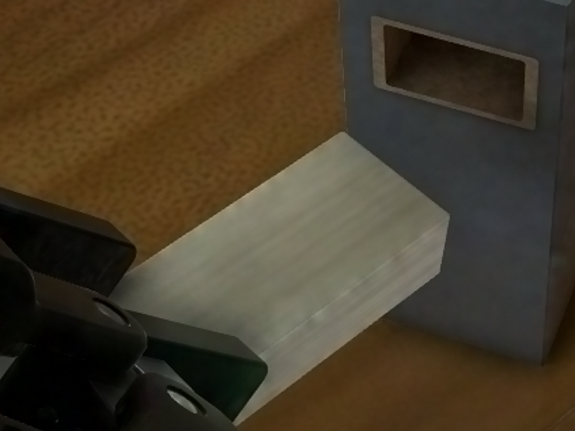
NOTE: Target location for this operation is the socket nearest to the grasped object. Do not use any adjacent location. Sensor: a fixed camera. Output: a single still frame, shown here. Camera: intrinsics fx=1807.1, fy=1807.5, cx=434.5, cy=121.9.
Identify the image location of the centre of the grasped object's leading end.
[391, 201]

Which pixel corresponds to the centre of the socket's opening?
[453, 73]

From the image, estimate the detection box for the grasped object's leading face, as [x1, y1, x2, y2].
[335, 128, 452, 273]

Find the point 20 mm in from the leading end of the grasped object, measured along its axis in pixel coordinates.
[303, 263]

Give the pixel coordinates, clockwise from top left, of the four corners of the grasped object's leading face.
[342, 128], [452, 214], [441, 273], [335, 188]

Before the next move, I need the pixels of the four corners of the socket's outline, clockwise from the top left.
[383, 23], [525, 61], [522, 122], [385, 84]

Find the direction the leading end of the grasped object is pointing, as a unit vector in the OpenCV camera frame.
[0.68, -0.47, 0.57]

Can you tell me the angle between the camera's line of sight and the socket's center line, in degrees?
51.4°

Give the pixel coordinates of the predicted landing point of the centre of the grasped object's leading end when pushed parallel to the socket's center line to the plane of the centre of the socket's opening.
[449, 81]

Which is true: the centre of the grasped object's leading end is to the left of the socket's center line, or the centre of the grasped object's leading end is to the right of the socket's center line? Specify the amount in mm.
0.0 mm

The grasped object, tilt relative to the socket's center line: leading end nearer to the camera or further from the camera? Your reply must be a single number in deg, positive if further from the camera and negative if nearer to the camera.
1.4

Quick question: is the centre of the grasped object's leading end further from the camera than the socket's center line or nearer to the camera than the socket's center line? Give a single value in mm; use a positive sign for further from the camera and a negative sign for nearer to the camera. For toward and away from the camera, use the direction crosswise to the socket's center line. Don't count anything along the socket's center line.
2.4

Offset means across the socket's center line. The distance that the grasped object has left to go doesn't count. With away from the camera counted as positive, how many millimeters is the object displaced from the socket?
2.4 mm

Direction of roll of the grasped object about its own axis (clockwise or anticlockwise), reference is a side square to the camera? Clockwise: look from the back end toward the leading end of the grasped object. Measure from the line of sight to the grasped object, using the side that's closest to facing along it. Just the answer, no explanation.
Anticlockwise

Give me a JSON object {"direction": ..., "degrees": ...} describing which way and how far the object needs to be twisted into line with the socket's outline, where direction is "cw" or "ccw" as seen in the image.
{"direction": "ccw", "degrees": 3.7}

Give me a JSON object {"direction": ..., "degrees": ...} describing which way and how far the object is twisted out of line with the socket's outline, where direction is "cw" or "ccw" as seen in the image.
{"direction": "cw", "degrees": 3.7}

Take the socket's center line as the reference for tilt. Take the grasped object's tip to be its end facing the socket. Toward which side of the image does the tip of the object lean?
Right

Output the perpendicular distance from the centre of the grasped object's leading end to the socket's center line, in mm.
2.4 mm
